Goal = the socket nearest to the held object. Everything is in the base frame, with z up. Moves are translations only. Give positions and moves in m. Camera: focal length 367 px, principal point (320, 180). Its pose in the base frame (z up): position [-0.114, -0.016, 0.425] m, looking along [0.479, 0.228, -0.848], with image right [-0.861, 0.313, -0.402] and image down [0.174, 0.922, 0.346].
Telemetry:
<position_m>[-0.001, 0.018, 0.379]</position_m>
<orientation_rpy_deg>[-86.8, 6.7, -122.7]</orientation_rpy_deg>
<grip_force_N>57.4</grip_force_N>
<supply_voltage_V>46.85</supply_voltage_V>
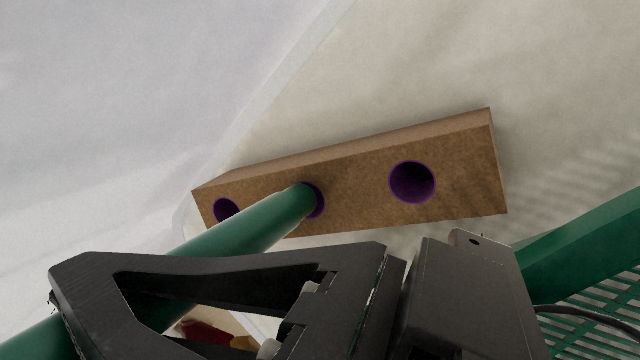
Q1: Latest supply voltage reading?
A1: 46.85 V
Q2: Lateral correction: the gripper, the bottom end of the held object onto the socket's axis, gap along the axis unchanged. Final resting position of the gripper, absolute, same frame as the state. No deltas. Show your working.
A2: Now at [-0.001, 0.018, 0.379]
Move by [-0.001, 0.002, 0.000]
x: -0.001 - 0.001 = -0.002
y: 0.018 + 0.002 = 0.020
z: 0.379 + 0.000 = 0.379
So: [-0.002, 0.020, 0.379]
